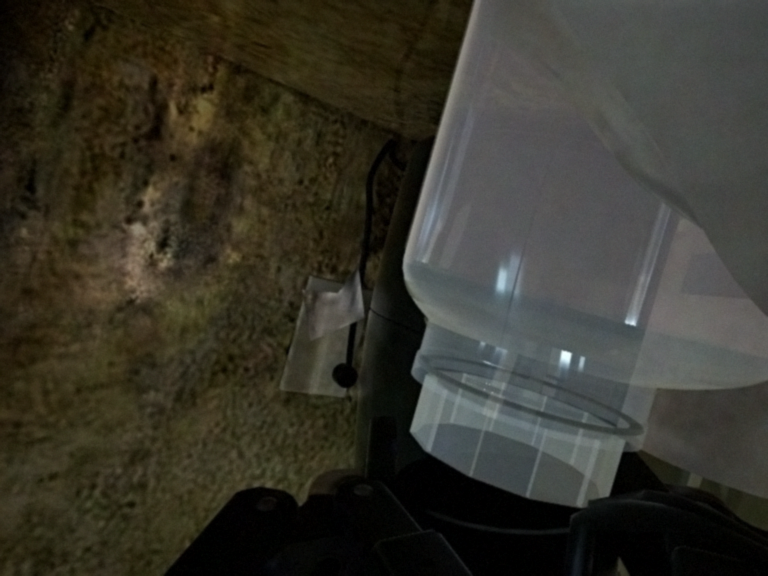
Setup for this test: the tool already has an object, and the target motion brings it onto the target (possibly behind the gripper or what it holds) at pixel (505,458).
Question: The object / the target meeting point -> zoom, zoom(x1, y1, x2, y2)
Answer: zoom(350, 256, 670, 576)
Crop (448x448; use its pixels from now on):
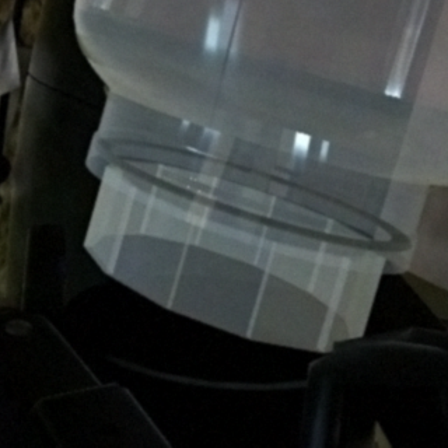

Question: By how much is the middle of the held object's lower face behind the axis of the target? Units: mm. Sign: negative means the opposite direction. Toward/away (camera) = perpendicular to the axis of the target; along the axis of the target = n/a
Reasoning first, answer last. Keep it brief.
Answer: Leading end at x=212, y=321, target at x=217, y=283
Gap along the axis ≈ 7.5 mm
Pushed straight on, it lands at x=224, y=281
Its miss has a component of 3.9 px away from the viewer
Scale that way ≈ 1.45 px/mm
Offset = 3.9 / 1.45 = 2.7 mm
Final answer: 2.7

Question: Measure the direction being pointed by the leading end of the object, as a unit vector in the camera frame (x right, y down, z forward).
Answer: [0.02, -1.00, -0.02]
